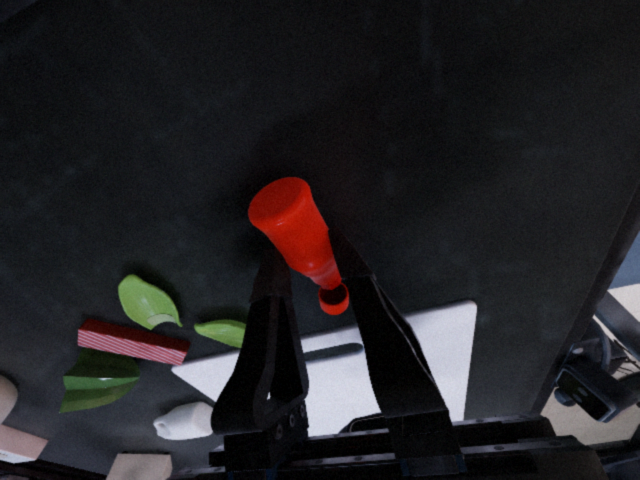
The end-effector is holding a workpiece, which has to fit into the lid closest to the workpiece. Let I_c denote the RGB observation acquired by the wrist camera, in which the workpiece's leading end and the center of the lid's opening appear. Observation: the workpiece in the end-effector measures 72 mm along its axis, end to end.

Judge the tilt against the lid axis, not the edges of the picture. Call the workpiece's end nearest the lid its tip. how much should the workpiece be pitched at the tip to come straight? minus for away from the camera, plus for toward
+3°
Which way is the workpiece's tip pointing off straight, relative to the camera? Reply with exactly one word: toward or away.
away
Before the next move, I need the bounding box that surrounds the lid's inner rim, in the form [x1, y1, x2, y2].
[320, 282, 346, 304]
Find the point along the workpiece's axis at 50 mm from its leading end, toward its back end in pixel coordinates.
[296, 228]
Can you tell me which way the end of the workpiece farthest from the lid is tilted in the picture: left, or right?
Left
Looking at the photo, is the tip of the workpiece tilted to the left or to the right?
To the right.
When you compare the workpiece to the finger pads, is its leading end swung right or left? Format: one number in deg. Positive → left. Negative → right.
1
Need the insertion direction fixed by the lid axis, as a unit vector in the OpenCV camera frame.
[0.10, 0.71, 0.70]
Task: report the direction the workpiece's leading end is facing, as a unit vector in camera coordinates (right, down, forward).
[0.37, 0.61, 0.70]
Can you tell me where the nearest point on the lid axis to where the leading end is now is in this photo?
[331, 280]
